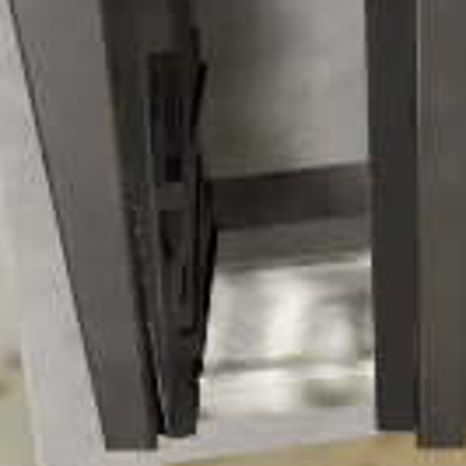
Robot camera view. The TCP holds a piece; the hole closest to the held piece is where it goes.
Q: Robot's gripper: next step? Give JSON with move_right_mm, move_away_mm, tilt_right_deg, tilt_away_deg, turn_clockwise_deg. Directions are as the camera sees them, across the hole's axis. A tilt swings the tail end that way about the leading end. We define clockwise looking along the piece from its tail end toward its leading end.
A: {"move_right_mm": -0.1, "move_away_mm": -0.1, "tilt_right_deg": 10, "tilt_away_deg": 2, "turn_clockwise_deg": 9}

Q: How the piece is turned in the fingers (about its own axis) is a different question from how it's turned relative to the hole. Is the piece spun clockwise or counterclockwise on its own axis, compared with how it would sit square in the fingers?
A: Counterclockwise

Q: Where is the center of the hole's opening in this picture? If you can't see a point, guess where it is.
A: [277, 199]

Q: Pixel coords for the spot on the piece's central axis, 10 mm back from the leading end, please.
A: [288, 368]

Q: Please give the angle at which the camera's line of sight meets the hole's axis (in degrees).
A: 47 deg

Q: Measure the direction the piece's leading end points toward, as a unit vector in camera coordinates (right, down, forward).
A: [-0.07, -0.75, 0.66]

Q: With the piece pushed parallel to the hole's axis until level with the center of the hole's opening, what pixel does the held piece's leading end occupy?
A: [278, 199]

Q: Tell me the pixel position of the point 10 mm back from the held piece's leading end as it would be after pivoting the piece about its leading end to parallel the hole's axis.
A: [312, 368]

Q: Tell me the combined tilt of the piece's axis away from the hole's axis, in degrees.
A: 10 deg
